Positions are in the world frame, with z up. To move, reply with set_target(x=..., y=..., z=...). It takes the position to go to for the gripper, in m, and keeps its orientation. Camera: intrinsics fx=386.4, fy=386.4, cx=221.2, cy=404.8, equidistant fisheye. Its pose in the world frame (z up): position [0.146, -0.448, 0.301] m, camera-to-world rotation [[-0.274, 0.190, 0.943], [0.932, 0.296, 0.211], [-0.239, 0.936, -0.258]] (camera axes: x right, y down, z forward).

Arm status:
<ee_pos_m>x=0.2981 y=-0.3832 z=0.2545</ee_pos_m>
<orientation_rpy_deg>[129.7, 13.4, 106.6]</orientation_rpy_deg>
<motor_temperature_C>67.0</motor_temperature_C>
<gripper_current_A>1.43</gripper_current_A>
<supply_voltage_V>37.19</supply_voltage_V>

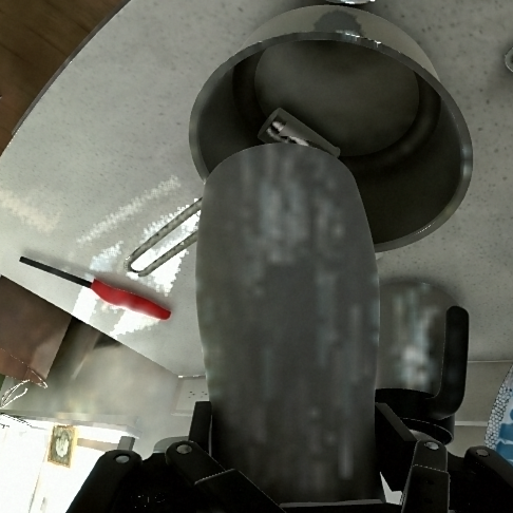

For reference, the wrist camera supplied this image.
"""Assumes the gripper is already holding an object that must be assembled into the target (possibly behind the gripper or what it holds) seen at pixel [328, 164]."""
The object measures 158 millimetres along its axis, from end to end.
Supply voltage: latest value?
37.19 V

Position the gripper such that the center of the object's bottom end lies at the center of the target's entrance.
set_target(x=0.2944, y=-0.3597, z=0.2142)
